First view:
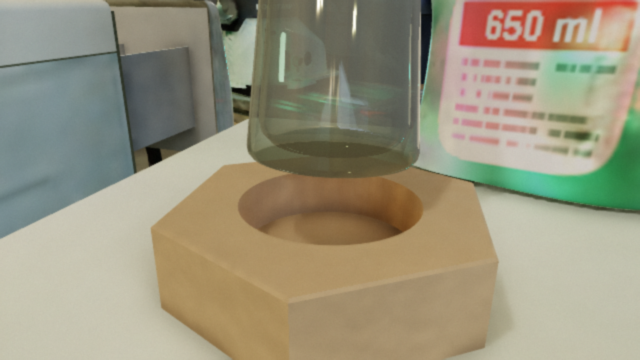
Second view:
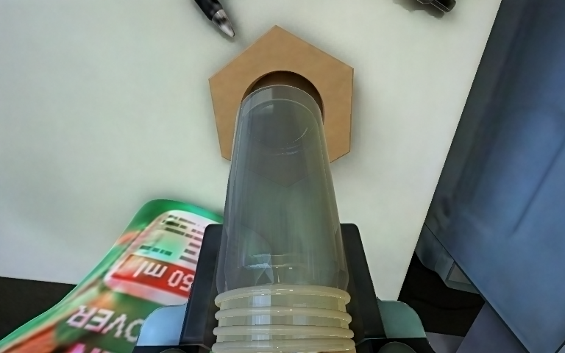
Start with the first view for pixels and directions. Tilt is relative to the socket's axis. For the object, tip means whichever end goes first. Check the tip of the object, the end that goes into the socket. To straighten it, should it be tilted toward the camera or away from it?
Away from it

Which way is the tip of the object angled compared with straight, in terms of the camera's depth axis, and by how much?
Toward the camera, 32°

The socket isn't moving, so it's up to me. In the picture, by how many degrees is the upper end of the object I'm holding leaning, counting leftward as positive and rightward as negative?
-2°

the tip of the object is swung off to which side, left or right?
left
